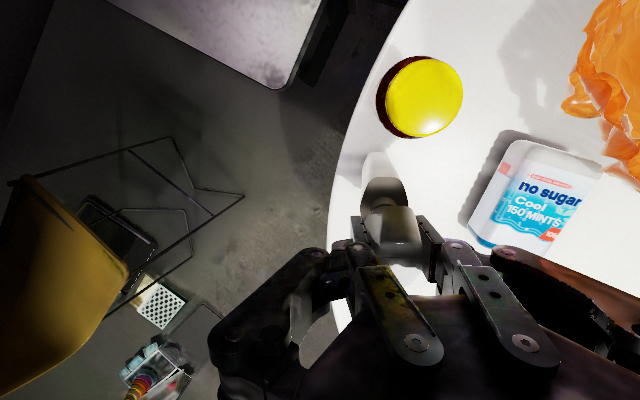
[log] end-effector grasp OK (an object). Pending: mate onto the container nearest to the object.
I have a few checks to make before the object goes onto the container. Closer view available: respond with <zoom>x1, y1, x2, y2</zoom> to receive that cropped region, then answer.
<zoom>310, 170, 450, 310</zoom>
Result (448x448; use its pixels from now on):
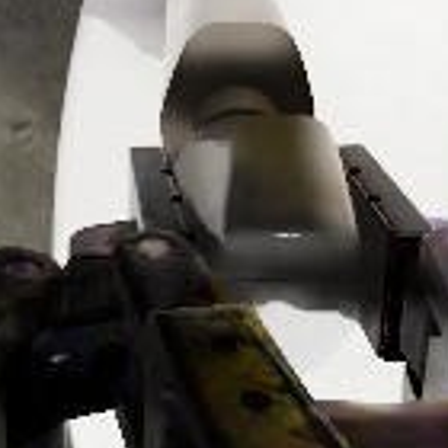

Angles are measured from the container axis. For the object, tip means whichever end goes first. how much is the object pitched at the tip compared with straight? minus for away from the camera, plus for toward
+27°

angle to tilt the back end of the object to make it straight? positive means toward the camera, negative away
+27°

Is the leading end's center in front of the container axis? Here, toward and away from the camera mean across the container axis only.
No

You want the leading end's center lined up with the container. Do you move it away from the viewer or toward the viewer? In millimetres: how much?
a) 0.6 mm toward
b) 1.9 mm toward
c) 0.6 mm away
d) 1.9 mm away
b

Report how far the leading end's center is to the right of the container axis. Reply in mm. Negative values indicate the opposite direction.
-0.4

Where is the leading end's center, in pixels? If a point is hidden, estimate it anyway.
(250, 201)

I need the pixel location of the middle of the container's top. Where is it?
(242, 149)

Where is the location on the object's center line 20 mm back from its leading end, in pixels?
(270, 299)

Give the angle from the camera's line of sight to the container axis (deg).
24°

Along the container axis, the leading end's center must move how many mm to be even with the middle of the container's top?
18.6 mm

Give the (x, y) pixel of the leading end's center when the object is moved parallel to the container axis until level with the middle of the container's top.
(242, 159)

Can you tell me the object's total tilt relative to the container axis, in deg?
27°
